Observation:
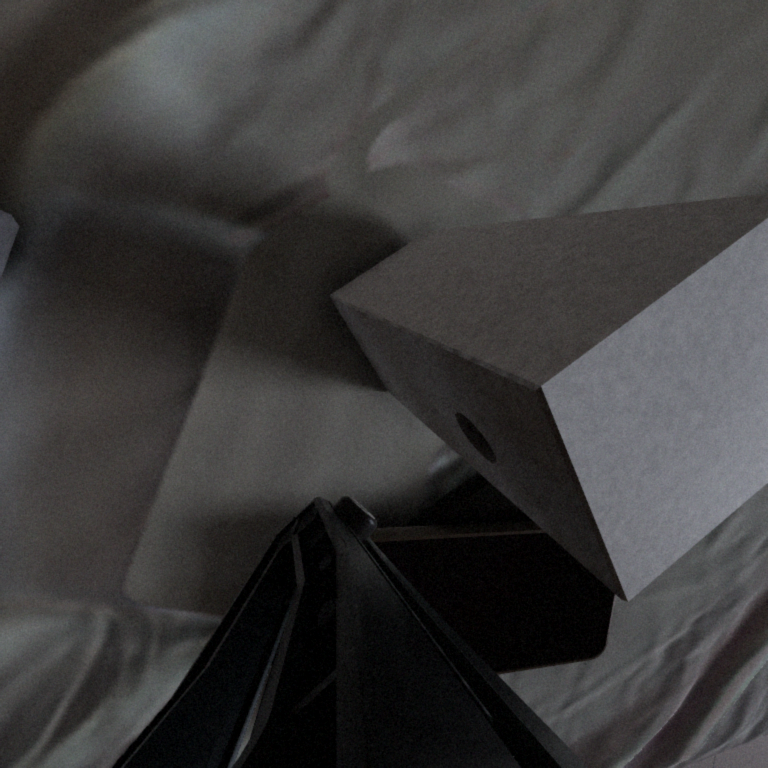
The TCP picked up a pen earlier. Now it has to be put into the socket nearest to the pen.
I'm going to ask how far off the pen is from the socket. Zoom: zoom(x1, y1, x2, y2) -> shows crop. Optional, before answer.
zoom(270, 340, 530, 600)
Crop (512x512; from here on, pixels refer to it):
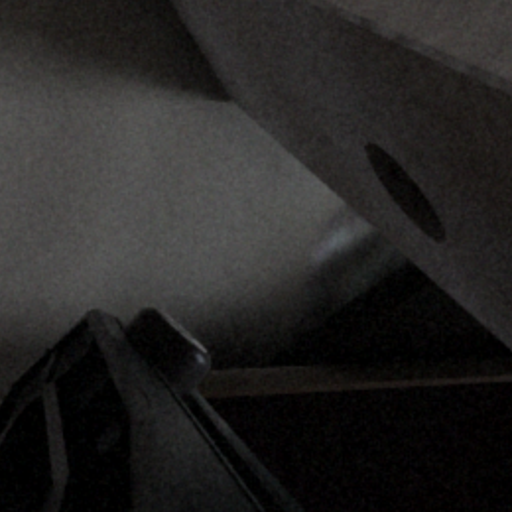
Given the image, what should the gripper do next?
Tilt the pen's back end 15° up in the image, pivoting on its leading end. Move the pen 2 mm down in the image and 2 mm away from the camera. Then slide it straight in.
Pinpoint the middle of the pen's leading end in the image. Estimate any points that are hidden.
[181, 330]
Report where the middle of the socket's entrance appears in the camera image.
[404, 192]
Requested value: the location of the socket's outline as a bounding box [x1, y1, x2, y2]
[365, 142, 446, 243]
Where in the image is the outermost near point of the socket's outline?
[416, 184]
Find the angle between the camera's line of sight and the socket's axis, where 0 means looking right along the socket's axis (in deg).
77°
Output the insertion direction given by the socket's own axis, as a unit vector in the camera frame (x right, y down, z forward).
[0.81, -0.57, 0.12]
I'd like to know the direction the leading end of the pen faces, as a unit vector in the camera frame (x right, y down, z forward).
[0.64, -0.74, 0.18]
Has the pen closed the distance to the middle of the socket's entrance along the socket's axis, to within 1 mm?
No
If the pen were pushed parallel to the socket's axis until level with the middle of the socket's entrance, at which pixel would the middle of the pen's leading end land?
[394, 173]
